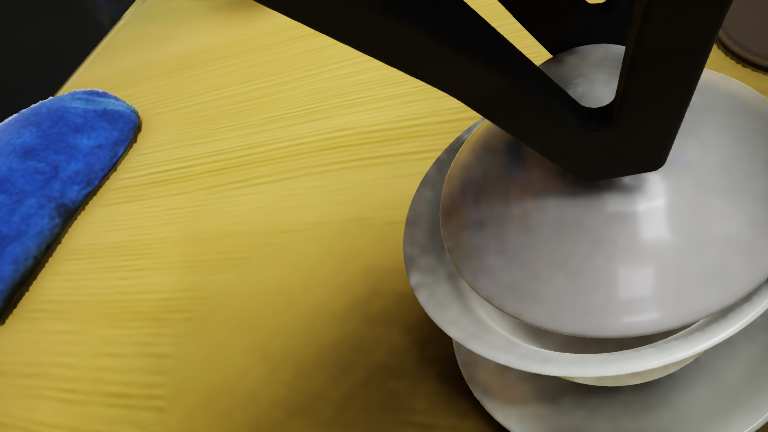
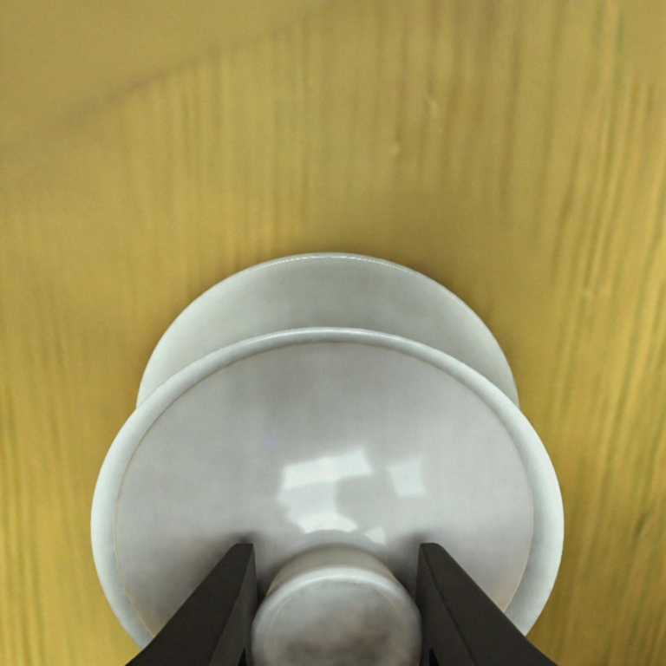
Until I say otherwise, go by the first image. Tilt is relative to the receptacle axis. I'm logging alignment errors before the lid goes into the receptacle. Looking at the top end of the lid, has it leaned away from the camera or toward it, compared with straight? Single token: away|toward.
toward
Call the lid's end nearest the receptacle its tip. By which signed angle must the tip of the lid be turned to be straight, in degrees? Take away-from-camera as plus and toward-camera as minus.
-3°
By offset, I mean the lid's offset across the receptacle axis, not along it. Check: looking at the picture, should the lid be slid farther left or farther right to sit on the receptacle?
Farther left
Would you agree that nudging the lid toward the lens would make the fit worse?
Yes
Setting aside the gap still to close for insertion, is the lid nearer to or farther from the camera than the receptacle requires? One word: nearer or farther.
nearer
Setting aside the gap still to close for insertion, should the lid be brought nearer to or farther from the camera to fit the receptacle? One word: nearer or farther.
farther
